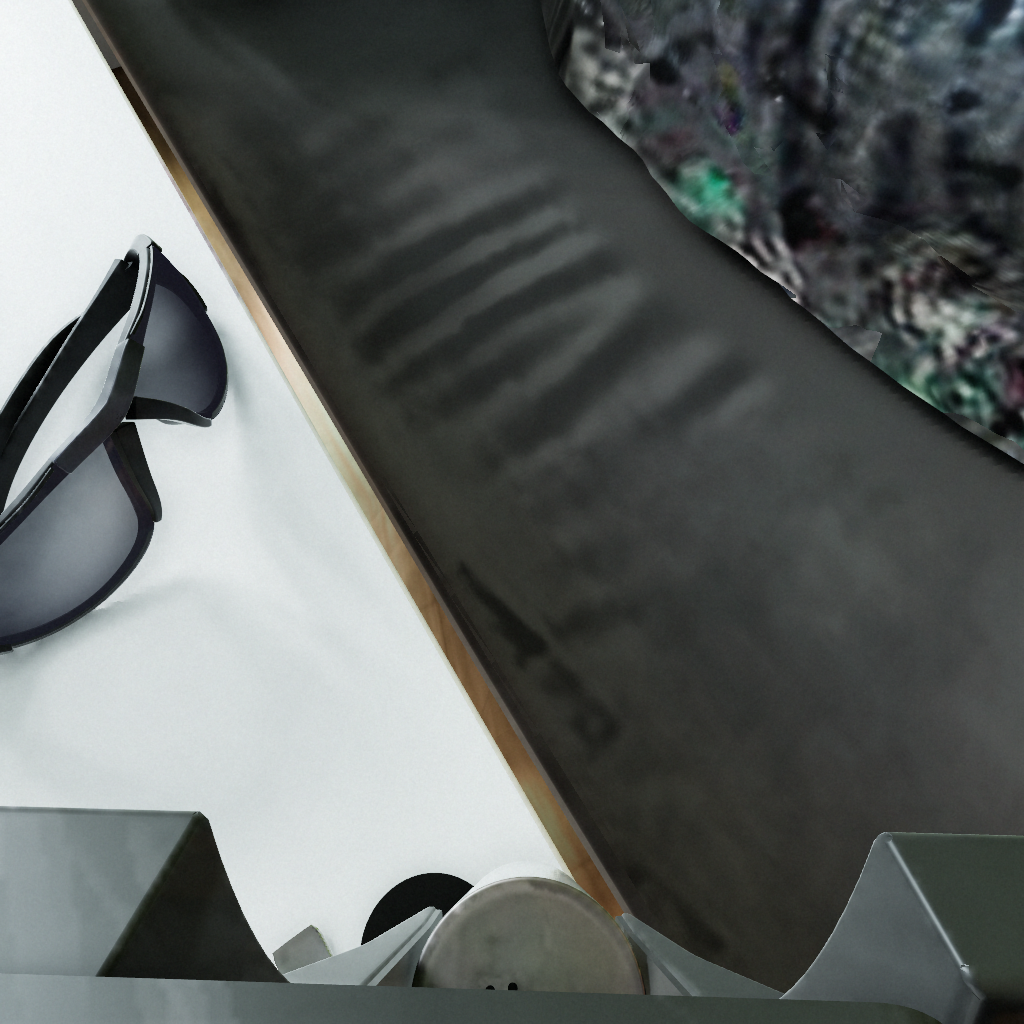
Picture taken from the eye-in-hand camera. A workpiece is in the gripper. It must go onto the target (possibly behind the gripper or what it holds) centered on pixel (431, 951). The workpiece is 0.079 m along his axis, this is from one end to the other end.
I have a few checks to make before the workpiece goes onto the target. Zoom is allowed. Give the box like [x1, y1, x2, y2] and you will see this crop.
[250, 414, 860, 1024]
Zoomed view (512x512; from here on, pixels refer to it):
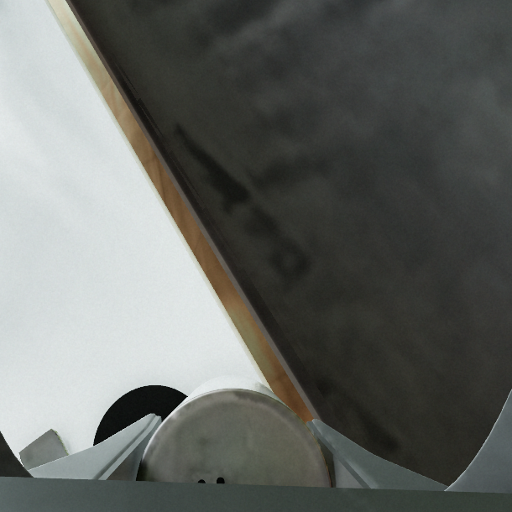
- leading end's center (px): [232, 440]
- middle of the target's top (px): [152, 451]
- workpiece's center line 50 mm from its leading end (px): [233, 469]
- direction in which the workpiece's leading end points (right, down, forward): [0.02, 0.37, 0.93]
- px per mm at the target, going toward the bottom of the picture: 4.2
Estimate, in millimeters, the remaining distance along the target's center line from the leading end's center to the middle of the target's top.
Can't tell exactly from nearly end-on: roughly 0 to 8 mm. A look from the side would settle it.
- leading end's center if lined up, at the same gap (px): [150, 451]
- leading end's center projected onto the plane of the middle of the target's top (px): [233, 439]
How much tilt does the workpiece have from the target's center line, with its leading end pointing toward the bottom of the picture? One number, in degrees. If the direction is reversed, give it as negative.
-4
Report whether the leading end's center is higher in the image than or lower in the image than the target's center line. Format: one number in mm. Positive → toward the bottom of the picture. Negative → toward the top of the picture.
-2.7
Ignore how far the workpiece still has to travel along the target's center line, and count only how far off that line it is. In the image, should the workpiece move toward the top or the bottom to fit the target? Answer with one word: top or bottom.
bottom
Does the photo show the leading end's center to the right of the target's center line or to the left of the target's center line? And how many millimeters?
right, 21.9 mm
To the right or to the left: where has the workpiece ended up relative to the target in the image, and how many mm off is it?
To the right, 21.9 mm
